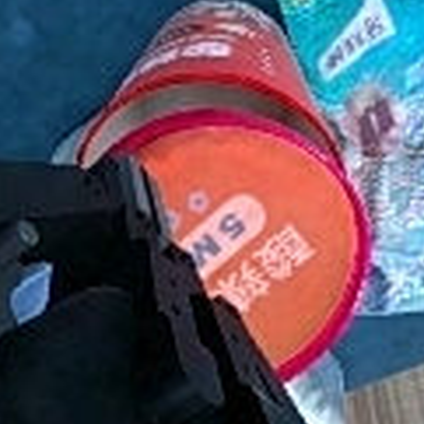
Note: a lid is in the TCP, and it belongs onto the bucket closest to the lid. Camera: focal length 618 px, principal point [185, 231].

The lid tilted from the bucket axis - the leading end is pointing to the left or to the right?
Left

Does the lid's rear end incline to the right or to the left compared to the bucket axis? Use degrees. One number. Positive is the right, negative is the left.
19

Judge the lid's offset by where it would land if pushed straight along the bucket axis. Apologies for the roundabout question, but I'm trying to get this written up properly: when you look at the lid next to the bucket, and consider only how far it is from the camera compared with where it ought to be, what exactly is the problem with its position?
It's too far from the camera

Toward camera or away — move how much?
7.9 mm toward the camera.

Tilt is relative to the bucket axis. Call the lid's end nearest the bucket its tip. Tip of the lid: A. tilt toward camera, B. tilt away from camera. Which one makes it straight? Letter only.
A

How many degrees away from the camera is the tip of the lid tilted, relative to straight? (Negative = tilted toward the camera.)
11°

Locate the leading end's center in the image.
[211, 259]

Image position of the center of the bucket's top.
[207, 206]

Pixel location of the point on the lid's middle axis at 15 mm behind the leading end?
[223, 280]

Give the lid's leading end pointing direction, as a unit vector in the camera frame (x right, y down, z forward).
[-0.27, -0.46, 0.85]

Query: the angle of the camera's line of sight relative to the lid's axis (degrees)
36°

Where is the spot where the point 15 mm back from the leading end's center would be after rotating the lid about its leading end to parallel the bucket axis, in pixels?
[209, 286]

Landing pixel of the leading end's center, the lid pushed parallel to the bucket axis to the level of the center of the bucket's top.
[213, 222]
